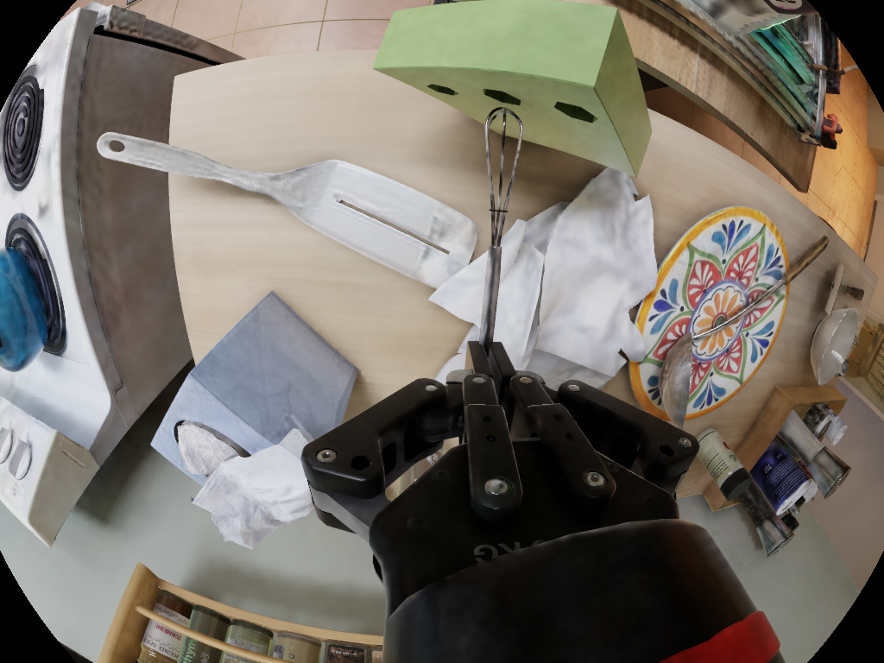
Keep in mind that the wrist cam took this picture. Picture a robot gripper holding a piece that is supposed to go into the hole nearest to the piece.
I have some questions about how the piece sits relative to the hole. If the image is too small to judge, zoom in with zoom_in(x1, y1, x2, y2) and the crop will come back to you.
zoom_in(400, 50, 600, 250)
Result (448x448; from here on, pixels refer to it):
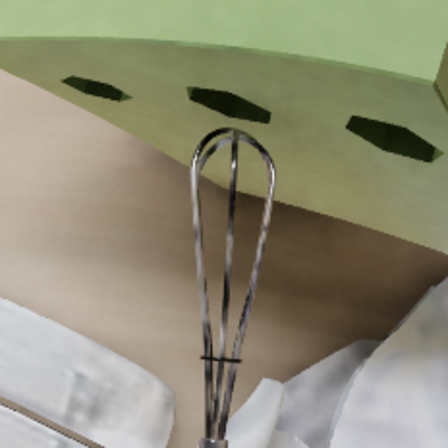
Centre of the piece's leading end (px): (236, 128)
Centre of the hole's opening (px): (229, 105)
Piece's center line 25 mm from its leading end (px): (229, 246)
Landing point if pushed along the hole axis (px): (243, 107)
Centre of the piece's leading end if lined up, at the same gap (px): (221, 126)
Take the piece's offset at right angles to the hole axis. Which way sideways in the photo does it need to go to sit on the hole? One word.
left
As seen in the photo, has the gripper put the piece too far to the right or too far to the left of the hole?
It has put it too far to the right.
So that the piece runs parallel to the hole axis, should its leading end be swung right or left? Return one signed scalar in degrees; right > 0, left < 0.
14
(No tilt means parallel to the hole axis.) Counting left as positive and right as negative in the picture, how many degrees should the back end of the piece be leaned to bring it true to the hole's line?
14°
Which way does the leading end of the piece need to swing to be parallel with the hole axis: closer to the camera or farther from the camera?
Closer
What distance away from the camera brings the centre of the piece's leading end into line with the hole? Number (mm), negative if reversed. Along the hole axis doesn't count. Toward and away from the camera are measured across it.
2.1
